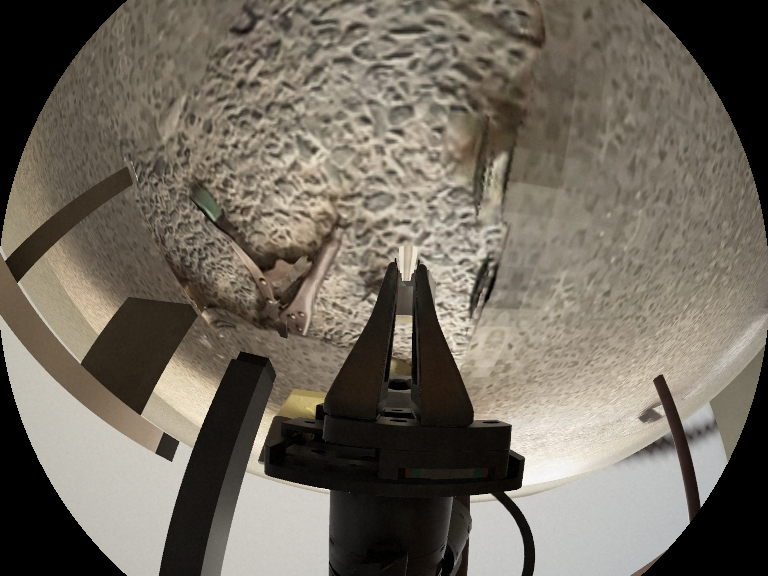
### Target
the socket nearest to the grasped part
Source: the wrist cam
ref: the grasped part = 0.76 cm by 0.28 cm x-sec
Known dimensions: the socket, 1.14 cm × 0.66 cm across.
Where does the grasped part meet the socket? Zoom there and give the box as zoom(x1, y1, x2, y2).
zoom(320, 230, 420, 330)
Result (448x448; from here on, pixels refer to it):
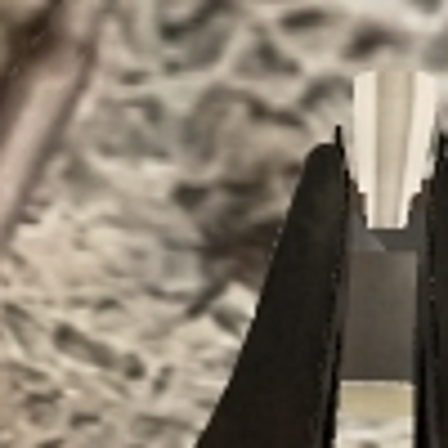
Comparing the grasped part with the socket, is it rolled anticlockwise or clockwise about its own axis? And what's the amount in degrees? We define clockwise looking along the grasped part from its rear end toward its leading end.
2 deg anticlockwise
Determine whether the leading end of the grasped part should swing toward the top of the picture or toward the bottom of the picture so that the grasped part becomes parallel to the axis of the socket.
down
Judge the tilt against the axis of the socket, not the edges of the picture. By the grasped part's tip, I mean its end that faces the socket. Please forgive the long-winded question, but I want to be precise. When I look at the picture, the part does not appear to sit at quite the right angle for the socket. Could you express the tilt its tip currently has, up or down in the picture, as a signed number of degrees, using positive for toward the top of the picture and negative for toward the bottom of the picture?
+6°
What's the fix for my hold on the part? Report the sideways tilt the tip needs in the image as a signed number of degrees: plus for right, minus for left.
13°
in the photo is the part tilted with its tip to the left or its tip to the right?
left
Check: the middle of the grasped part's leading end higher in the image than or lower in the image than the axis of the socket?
higher
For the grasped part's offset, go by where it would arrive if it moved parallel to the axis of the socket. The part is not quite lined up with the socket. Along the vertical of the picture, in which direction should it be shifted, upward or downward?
Downward
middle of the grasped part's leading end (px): x=386, y=218
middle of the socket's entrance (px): x=389, y=230
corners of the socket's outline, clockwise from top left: x=352, y=208, x=429, y=208, x=426, y=253, x=349, y=251
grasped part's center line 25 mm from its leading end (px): x=388, y=181
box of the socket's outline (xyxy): [349, 208, 429, 253]
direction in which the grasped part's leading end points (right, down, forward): [0.07, 0.15, 0.99]
